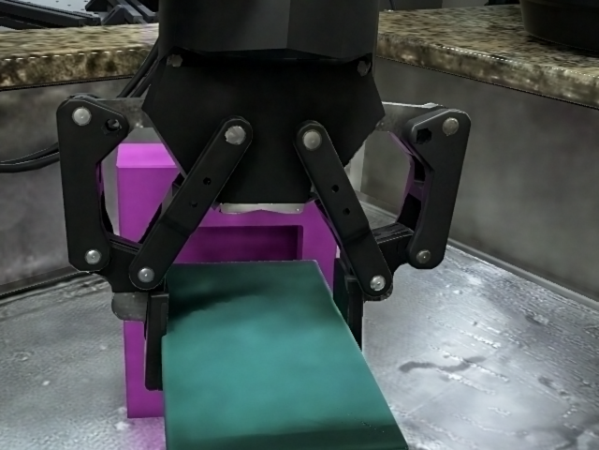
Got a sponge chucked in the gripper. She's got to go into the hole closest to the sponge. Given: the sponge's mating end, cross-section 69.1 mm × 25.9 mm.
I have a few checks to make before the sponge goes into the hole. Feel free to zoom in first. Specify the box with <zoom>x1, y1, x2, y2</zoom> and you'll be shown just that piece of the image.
<zoom>20, 100, 370, 450</zoom>
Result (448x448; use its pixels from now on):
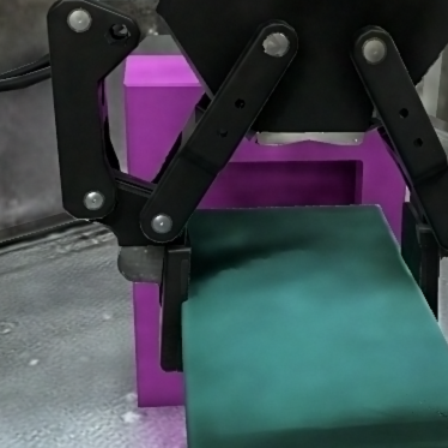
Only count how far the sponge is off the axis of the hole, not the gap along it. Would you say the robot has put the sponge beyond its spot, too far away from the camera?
Yes
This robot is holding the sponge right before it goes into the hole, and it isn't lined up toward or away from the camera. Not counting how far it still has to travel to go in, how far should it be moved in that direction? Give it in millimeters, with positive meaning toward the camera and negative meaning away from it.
+5 mm
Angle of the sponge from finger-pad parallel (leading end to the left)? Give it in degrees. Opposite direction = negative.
1
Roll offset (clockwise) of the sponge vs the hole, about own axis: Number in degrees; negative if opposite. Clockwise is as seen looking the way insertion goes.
0
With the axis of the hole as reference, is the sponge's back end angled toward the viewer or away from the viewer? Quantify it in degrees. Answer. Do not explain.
Toward, 1°
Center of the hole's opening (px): (270, 193)
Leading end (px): (280, 238)
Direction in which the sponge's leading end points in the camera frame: [-0.19, -0.38, 0.90]
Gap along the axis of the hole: 25 mm
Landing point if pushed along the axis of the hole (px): (273, 206)
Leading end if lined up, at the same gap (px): (277, 225)
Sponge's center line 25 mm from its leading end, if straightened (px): (289, 274)
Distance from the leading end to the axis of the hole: 5 mm
